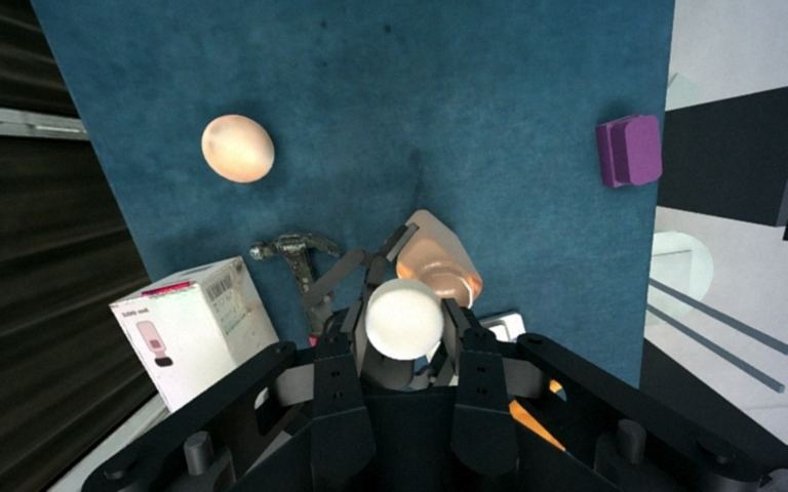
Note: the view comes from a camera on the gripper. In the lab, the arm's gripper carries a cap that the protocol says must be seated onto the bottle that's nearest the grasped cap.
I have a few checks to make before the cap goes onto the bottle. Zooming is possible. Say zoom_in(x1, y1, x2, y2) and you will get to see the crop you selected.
zoom_in(300, 180, 500, 380)
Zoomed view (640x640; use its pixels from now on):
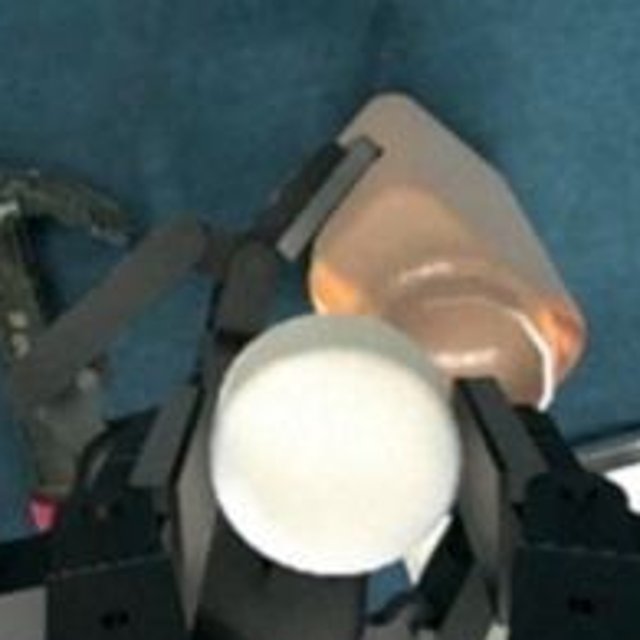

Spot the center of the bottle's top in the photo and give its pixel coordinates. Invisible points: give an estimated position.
(461, 379)

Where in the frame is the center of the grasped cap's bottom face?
(333, 420)

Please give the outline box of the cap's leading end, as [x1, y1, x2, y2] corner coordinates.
[216, 310, 450, 522]

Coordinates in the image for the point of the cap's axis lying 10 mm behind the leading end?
(335, 450)

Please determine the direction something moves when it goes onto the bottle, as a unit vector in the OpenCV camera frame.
[0.06, -0.28, 0.96]

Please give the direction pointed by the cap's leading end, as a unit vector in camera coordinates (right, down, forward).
[0.01, -0.27, 0.96]

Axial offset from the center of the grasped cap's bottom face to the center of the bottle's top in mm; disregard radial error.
20 mm

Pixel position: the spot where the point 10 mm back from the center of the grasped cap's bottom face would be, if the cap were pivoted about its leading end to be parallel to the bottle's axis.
(331, 451)

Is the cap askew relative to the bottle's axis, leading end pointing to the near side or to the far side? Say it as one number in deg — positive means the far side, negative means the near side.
+1

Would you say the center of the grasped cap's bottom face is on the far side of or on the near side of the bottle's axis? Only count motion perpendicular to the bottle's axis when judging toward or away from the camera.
near side

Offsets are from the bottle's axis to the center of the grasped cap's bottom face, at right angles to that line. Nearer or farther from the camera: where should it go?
farther

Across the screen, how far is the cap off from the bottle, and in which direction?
24 mm to the left

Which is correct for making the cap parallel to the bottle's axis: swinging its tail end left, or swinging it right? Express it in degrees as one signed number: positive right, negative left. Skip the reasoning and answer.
-3
